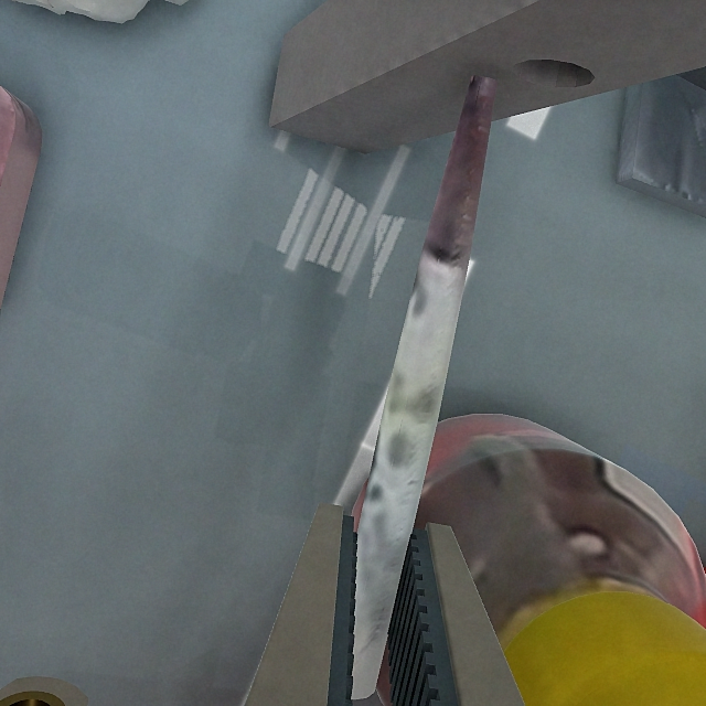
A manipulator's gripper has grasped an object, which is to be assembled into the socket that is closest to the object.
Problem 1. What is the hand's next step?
Swing the object's tail end 2 deg right and 8 deg closer to the camera, pivoting on its leading end. Move the object 9 mm right. Then guide it straight in.
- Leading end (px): (484, 78)
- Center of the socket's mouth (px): (552, 74)
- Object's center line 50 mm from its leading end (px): (411, 406)
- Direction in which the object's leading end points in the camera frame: [0.19, -0.96, -0.22]
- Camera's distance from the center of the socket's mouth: 10.9 cm
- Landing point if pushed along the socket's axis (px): (486, 69)
